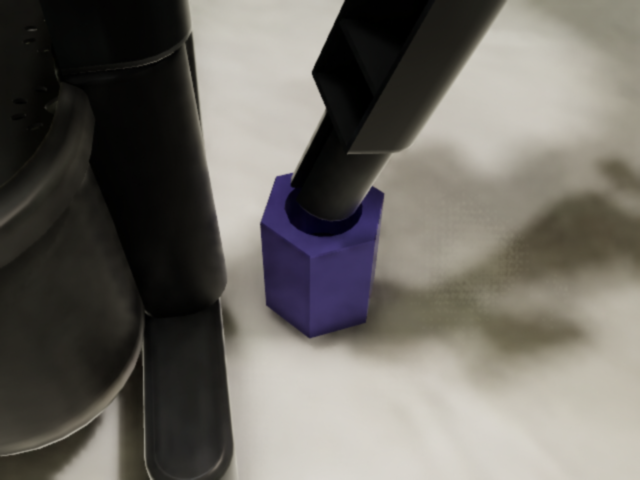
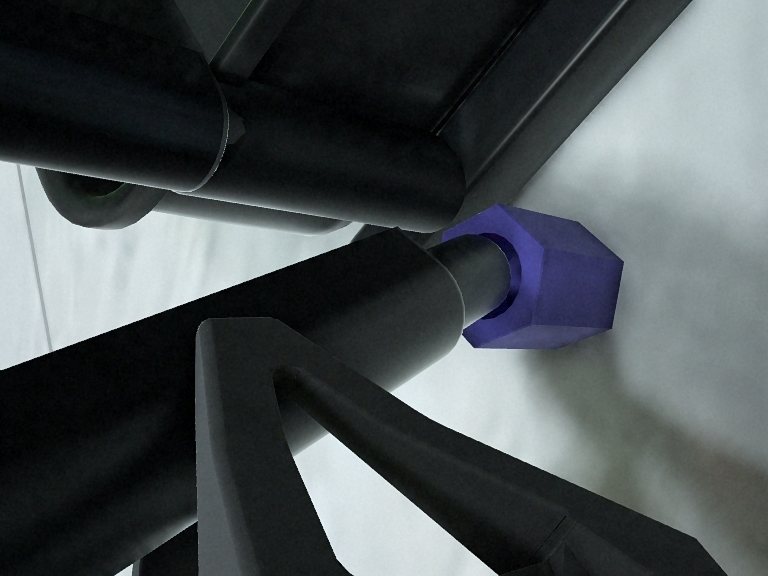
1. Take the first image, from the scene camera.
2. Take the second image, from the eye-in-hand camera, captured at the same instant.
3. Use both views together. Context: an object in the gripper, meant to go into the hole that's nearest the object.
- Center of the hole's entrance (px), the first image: [323, 207]
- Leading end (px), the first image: [323, 193]
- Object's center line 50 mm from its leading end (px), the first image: [396, 67]
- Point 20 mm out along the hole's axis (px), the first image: [324, 158]
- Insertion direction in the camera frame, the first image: [-0.01, 0.64, 0.77]
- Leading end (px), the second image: [475, 272]
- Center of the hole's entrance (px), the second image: [484, 275]
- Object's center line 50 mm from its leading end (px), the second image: [374, 326]
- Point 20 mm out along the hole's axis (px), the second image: [438, 270]
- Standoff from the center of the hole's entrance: 0.50 cm
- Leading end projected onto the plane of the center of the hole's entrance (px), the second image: [486, 274]
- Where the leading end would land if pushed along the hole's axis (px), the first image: [323, 205]

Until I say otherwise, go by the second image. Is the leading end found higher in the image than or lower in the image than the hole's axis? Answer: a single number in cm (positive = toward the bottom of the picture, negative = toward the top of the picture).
-0.05

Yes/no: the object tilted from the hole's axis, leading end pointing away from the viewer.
Yes

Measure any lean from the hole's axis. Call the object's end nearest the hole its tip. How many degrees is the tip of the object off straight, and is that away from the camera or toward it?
12°, away from the camera

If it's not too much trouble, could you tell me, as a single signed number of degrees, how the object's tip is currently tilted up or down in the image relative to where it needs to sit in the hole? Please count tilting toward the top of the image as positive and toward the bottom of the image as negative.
+17°

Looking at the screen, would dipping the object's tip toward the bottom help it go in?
Yes

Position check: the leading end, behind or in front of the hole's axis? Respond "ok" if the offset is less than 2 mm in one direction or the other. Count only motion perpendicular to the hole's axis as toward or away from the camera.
ok
